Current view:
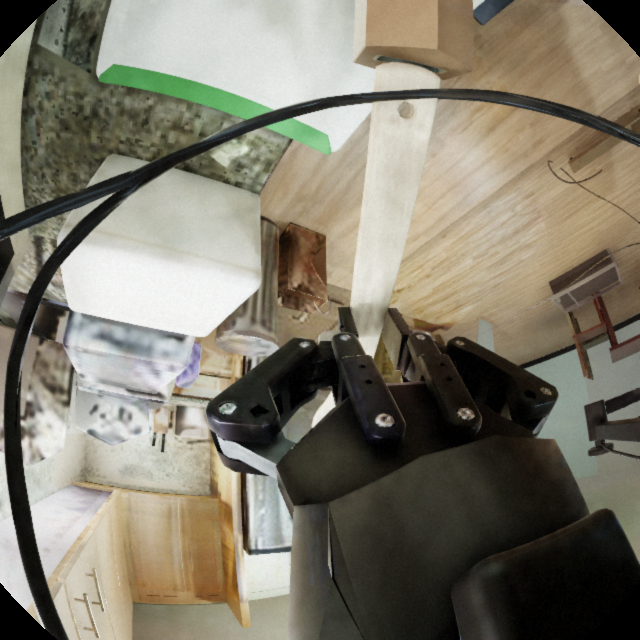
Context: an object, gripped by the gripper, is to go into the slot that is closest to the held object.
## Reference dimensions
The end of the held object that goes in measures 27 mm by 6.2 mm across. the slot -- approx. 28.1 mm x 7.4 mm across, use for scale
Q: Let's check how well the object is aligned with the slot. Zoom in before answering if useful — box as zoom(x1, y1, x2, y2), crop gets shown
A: zoom(210, 0, 490, 280)
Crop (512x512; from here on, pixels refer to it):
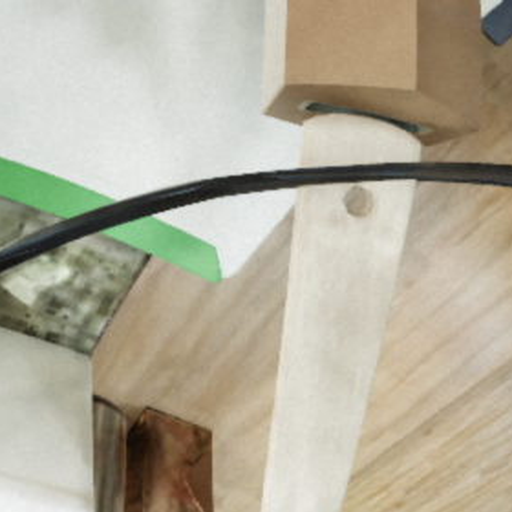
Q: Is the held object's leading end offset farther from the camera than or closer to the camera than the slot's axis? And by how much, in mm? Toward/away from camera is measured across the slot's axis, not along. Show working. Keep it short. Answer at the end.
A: Leading end at (366, 117), slot at (367, 117)
Gap along the axis ≈ 2.0 mm
Pushed straight in, it lands at (366, 110)
Its miss has a component of 7.0 px closer to the camera
Scale that way ≈ 1.23 px/mm
Offset = 7.0 / 1.23 = 5.7 mm
=> closer, 5.7 mm
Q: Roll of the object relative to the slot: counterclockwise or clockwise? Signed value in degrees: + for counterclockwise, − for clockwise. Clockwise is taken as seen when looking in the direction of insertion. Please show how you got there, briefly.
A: Across its leading end, its midline runs from (322, 108) to (407, 128)
Matched to the slot, that would run from (322, 108) to (407, 128)
So it's rolled about 0°
=> 0
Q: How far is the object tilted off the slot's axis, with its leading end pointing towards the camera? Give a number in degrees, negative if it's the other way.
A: +7
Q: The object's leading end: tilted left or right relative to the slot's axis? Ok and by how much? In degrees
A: right, 3 degrees
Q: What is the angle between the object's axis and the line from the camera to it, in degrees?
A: 79 degrees
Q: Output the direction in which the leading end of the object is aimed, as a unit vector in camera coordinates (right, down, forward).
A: [0.05, -0.74, -0.67]
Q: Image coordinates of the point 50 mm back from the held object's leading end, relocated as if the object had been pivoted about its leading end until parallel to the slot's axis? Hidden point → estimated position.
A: (350, 321)
